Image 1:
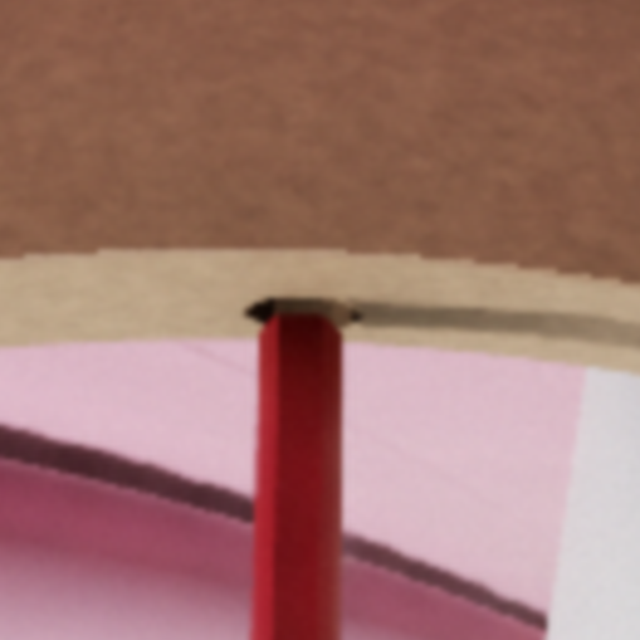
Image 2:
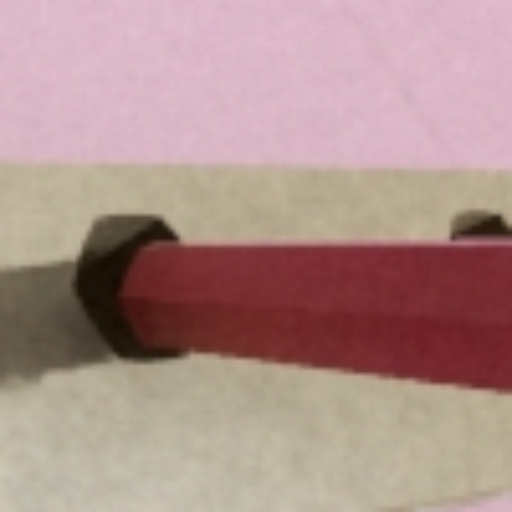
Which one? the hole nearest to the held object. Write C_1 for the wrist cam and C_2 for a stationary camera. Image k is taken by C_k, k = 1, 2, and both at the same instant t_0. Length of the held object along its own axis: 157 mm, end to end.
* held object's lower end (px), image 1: (300, 333)
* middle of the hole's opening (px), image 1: (302, 314)
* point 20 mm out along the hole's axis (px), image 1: (298, 475)
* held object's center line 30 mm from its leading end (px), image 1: (297, 558)
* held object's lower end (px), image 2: (165, 294)
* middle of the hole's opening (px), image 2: (142, 285)
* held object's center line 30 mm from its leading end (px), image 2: (455, 311)
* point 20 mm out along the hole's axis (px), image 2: (290, 199)
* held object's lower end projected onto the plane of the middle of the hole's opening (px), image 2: (147, 305)
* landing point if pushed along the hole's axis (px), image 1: (301, 310)
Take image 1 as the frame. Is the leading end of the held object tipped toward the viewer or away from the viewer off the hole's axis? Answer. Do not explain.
away
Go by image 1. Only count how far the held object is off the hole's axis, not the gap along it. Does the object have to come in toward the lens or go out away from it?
out
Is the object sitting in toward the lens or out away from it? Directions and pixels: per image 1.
in
